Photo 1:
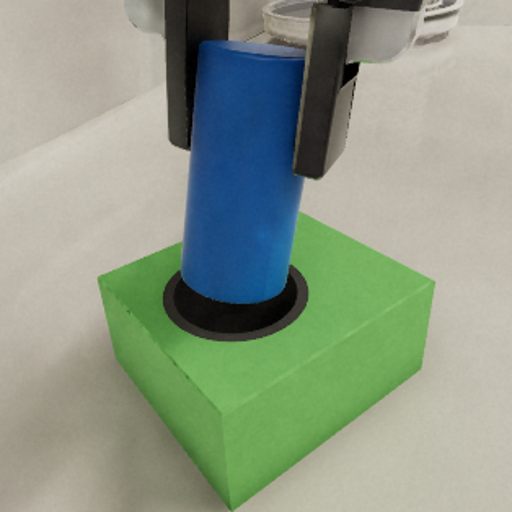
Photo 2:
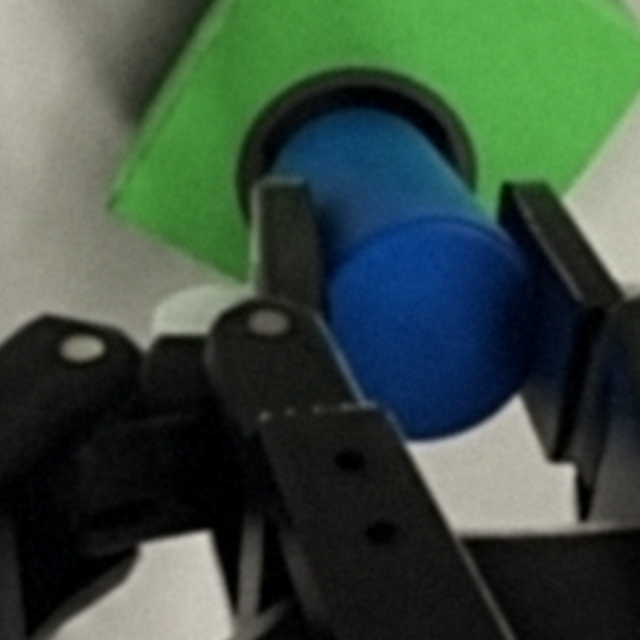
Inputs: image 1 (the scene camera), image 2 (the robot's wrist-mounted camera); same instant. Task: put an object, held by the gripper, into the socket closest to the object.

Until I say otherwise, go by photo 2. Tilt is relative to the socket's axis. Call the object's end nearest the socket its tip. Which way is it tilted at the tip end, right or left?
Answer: left

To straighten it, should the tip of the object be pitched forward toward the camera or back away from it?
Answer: The tip should be pitched forward toward the camera.

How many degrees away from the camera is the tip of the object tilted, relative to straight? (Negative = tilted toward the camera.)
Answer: 9°

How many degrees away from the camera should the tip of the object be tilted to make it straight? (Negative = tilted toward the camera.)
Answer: -9°
